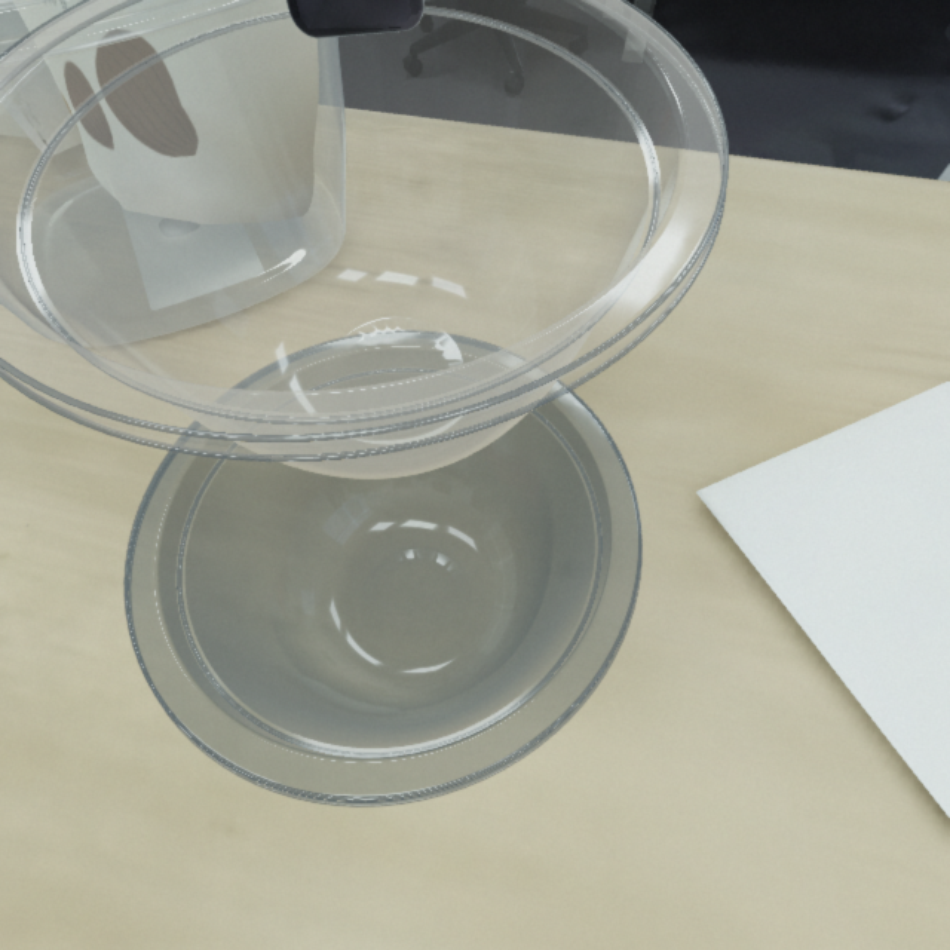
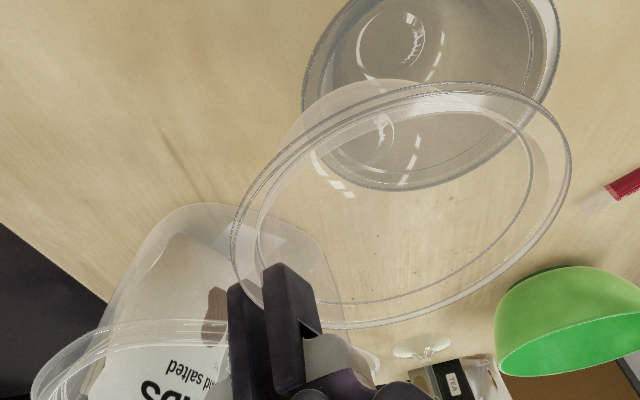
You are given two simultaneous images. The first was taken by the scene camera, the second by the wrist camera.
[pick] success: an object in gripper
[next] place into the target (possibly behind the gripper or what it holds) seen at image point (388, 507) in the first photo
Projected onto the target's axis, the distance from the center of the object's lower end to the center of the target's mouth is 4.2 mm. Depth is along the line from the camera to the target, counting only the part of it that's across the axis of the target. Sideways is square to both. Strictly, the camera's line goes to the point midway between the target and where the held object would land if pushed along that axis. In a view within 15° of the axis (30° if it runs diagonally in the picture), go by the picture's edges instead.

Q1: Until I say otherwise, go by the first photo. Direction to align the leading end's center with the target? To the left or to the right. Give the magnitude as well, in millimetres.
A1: left, 7.5 mm
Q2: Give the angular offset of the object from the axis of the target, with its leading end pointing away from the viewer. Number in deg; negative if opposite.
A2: 5
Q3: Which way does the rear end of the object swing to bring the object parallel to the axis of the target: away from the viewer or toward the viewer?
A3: away
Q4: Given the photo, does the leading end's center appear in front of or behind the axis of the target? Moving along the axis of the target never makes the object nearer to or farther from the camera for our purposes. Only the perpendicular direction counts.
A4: behind
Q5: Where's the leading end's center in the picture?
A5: [394, 372]
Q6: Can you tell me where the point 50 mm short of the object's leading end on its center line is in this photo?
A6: [344, 137]
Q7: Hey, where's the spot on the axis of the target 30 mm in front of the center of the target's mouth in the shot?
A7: [357, 409]
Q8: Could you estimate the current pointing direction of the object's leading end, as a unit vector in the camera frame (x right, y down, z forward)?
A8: [0.00, 0.44, 0.90]
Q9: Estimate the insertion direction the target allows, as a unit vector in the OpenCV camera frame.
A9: [0.01, 0.53, 0.85]
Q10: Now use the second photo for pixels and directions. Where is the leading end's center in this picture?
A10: [355, 141]
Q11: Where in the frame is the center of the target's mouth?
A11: [428, 103]
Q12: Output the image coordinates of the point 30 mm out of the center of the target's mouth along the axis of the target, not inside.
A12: [457, 152]
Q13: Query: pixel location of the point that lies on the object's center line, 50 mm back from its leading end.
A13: [399, 236]
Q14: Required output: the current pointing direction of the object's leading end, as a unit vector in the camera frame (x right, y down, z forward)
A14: [-0.19, -0.68, 0.71]
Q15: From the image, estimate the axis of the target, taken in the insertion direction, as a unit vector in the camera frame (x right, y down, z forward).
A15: [-0.11, -0.72, 0.68]
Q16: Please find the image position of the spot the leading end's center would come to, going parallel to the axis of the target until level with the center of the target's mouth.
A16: [353, 135]
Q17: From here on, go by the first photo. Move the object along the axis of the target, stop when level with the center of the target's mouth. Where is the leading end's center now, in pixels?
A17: [396, 385]
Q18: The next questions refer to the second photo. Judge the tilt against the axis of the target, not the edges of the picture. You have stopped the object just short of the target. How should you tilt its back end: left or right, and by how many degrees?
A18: Left, 5°
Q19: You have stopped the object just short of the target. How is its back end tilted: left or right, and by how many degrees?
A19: Right, 5°
